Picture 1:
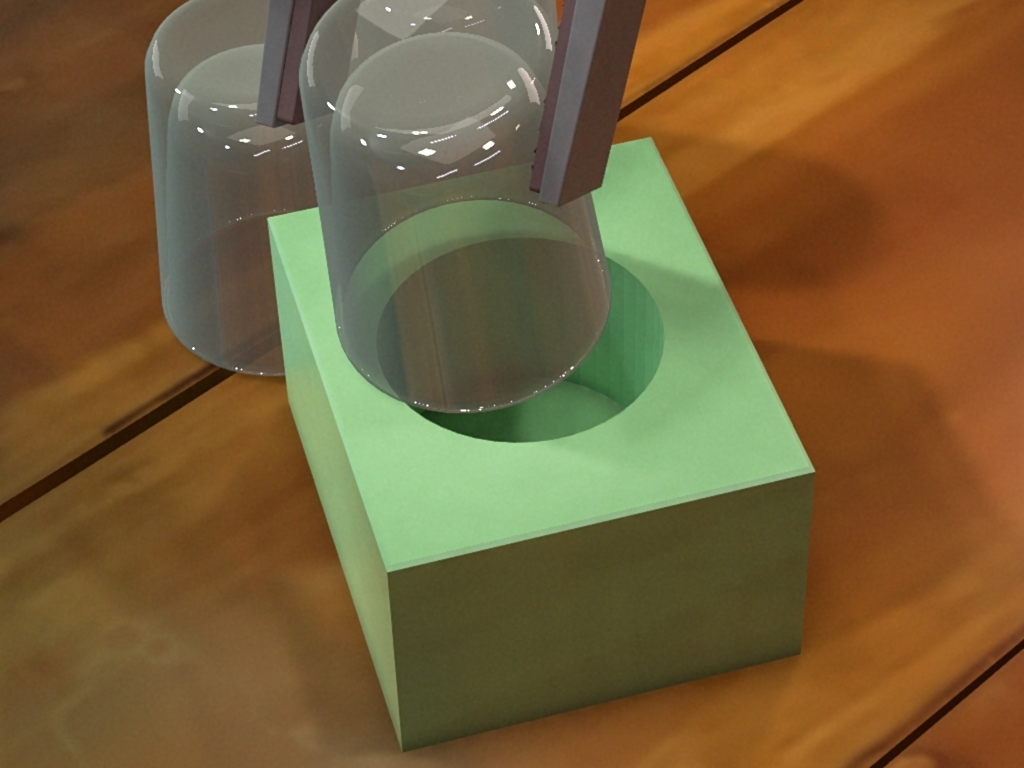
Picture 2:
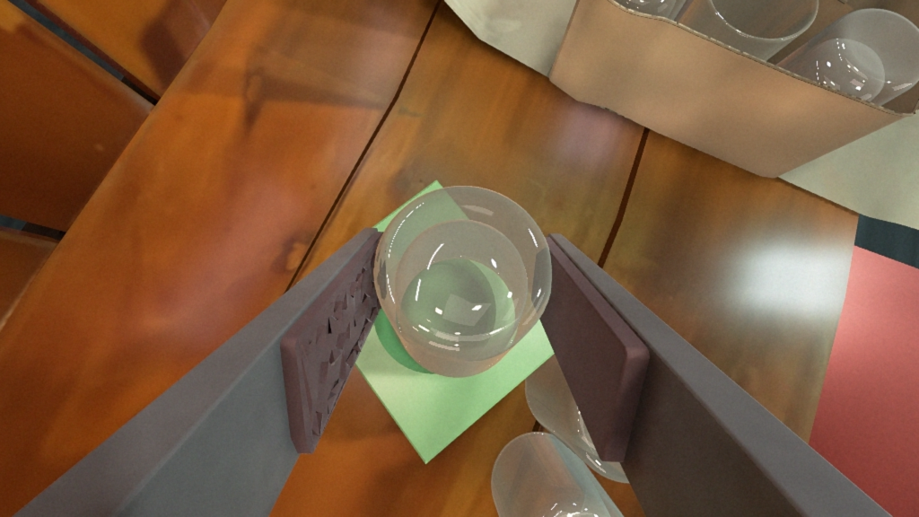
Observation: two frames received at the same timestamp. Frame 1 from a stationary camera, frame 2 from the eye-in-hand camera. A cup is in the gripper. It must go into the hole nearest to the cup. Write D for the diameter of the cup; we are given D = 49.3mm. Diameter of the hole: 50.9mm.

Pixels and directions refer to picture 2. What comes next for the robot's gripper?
Tilt the cup's back end 9° down in the image, pivoting on its leading end. Shift the cup 9.5 mm left and 1.5 mm up in the image. Then slide it straight in.
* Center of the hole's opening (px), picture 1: (520, 336)
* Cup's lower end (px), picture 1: (473, 302)
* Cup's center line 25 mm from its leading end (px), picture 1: (456, 213)
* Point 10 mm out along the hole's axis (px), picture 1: (519, 296)
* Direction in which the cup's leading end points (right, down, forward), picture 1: [0.10, 0.59, 0.80]
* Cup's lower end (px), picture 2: (457, 313)
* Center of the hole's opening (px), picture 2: (434, 309)
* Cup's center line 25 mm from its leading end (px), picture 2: (459, 299)
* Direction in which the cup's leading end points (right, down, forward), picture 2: [-0.03, 0.33, 0.94]
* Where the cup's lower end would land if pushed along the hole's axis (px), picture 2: (457, 313)
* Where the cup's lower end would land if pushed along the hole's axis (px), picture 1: (473, 317)
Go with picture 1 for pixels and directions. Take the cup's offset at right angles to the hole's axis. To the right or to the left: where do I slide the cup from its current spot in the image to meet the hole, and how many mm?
To the right, 8.1 mm
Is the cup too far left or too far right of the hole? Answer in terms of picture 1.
left
